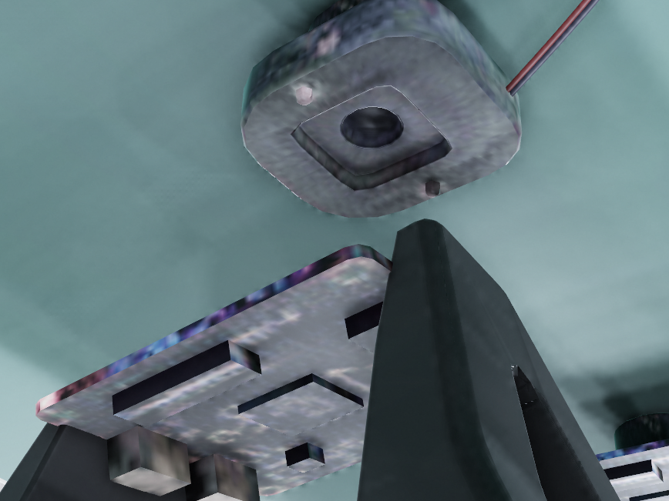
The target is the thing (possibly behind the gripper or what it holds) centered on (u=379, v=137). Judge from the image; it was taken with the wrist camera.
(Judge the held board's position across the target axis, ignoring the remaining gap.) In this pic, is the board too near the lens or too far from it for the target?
Too far
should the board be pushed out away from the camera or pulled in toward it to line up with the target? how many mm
pulled in toward the camera, 10 mm
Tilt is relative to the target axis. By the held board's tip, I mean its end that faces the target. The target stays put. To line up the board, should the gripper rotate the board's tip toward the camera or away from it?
Rotate the tip 3.3° away from the camera.
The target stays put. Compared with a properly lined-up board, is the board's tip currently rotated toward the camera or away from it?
The tip is rotated 3.3° toward the camera.
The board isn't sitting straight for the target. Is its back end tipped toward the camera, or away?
Away
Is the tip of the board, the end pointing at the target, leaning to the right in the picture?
No
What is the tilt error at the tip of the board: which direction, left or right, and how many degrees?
Left, 10.4°
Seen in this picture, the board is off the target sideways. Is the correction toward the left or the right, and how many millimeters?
Toward the right, 7 mm
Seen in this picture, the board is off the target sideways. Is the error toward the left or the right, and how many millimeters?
Toward the left, 7 mm
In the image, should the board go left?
No
